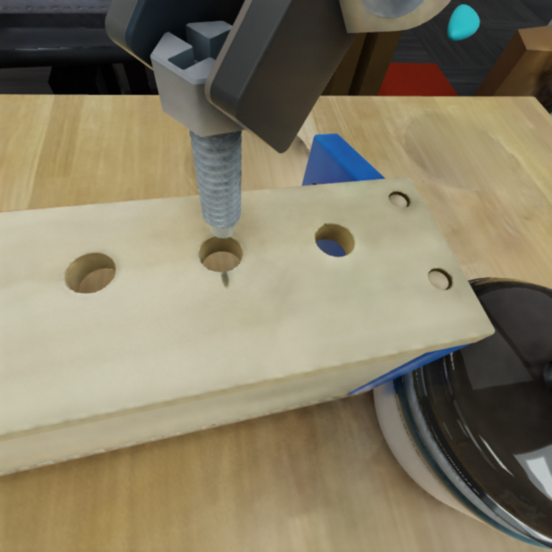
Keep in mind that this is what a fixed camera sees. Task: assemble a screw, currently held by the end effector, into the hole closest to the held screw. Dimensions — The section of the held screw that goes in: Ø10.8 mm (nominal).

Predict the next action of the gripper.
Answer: Move the screw 2 mm to the near side. Then guide it straight in.
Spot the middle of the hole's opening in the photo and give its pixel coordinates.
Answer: [220, 252]
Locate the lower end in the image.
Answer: [222, 229]
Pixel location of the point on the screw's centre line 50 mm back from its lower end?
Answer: [210, 55]
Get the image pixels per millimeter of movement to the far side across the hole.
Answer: 2.5
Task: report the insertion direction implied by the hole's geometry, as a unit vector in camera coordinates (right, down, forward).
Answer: [-0.11, 0.48, 0.87]
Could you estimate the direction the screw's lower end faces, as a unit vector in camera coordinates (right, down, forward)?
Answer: [-0.10, 0.47, 0.88]
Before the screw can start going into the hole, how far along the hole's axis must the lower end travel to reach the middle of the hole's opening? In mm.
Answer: 10 mm
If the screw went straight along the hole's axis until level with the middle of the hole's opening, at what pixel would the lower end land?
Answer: [224, 247]
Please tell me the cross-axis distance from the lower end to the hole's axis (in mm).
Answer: 2 mm
